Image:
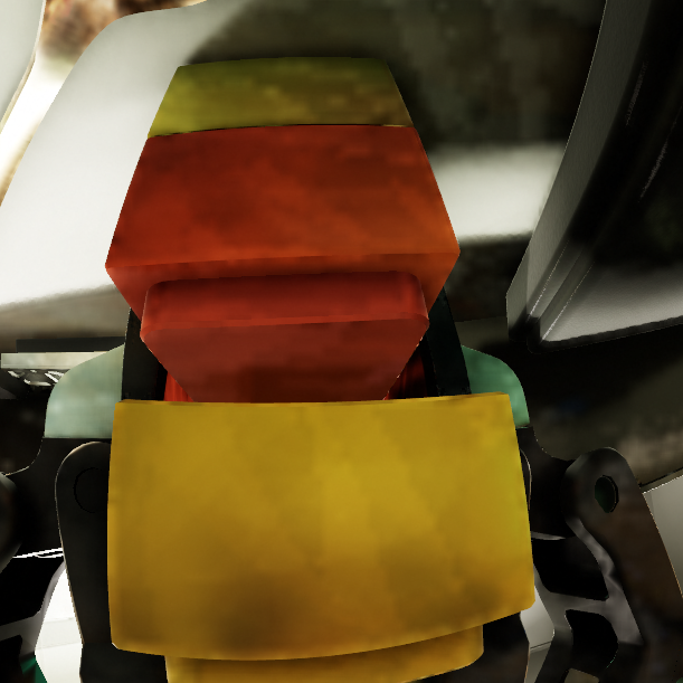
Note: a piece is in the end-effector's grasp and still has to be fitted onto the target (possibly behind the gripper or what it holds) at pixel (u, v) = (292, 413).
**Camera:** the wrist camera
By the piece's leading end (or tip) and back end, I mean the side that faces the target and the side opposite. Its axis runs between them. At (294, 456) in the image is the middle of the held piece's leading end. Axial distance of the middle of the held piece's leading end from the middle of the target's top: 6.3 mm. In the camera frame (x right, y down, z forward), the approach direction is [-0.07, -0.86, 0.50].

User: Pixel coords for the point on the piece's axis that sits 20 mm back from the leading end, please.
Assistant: (301, 587)
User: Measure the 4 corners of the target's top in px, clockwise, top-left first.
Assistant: (124, 327), (444, 313), (358, 442), (233, 448)
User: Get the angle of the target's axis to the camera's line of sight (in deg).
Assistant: 75°
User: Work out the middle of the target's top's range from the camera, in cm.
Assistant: 6.0 cm
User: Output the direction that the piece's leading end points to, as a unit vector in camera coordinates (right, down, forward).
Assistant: [-0.06, -0.87, 0.48]
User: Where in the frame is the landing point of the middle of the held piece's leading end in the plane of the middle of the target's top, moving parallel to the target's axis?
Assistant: (292, 416)
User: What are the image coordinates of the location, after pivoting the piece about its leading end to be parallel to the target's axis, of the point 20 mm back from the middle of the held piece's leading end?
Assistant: (303, 588)
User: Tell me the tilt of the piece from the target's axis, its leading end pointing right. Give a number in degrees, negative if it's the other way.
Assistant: 1
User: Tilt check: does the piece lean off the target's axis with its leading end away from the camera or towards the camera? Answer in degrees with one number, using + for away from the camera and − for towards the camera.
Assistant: -1
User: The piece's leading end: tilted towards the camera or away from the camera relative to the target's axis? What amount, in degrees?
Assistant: towards, 1°
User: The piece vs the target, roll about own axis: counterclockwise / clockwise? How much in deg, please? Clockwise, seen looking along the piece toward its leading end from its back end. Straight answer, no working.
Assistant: clockwise, 5°
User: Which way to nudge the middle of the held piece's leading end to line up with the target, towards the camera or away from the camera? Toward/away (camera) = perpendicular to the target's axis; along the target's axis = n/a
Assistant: towards
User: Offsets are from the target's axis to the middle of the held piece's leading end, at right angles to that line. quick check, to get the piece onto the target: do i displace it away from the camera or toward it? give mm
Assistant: toward the camera, 2 mm
